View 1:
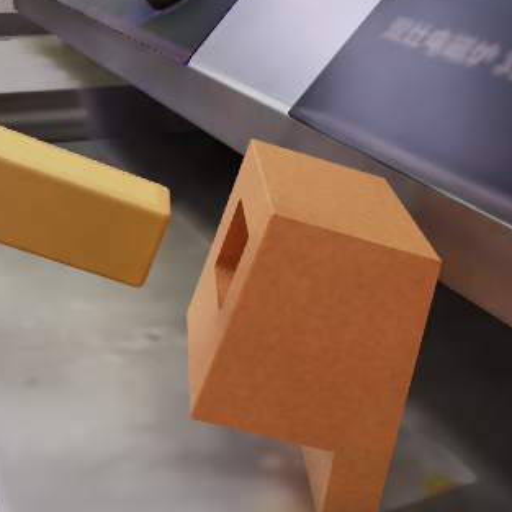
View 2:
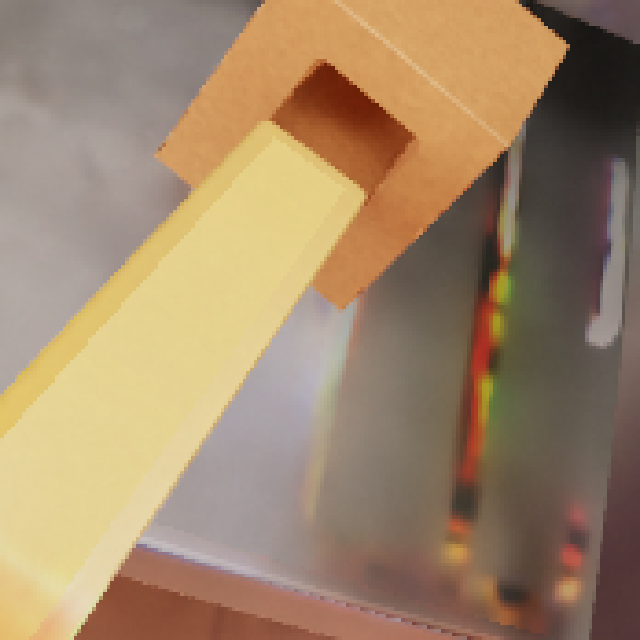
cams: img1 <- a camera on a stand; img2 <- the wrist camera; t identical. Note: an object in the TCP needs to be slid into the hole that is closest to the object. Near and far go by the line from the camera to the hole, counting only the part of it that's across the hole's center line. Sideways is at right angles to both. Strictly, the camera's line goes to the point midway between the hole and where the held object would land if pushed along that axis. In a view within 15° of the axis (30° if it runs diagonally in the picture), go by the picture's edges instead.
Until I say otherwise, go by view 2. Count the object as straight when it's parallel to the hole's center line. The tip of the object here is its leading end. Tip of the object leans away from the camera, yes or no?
Yes
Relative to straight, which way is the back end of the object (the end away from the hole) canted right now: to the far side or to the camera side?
Camera side
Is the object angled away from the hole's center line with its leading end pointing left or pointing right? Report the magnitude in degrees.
0°
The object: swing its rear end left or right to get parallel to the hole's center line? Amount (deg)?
0°
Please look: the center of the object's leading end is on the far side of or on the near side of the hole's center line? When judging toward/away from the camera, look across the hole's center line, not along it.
far side
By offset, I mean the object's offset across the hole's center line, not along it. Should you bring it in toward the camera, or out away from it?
In toward the camera
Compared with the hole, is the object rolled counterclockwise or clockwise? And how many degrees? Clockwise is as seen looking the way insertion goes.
5° counterclockwise
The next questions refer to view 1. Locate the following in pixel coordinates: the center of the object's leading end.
(157, 237)
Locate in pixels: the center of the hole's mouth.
(230, 253)
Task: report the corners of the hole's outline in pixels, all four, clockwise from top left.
(240, 196), (249, 237), (219, 313), (214, 266)
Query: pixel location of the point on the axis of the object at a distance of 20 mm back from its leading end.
(89, 214)
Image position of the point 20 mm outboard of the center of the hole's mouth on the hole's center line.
(162, 234)
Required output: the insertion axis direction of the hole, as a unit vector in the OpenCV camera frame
[0.96, 0.25, 0.15]
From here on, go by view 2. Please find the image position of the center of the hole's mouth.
(341, 134)
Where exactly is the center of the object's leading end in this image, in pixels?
(291, 190)
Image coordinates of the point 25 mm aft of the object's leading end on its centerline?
(237, 258)
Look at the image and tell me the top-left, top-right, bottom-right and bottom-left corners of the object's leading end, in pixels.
(265, 113), (371, 189), (316, 264), (216, 192)
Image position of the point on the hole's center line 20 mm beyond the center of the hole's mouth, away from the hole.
(299, 186)
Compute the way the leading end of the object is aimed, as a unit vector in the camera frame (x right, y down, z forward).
[0.40, -0.52, 0.75]
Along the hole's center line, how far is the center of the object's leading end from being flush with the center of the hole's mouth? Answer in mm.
21 mm
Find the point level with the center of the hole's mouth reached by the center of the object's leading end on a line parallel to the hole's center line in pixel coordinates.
(335, 137)
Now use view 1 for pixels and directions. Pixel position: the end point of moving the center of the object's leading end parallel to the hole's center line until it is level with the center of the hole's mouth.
(228, 257)
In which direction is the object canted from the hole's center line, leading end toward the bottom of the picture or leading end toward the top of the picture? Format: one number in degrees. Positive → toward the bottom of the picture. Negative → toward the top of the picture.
+4
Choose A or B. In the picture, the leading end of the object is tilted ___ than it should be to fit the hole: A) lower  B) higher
A
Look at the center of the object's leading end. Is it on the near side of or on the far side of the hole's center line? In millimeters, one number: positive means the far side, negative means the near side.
+1
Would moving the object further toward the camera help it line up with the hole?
Yes
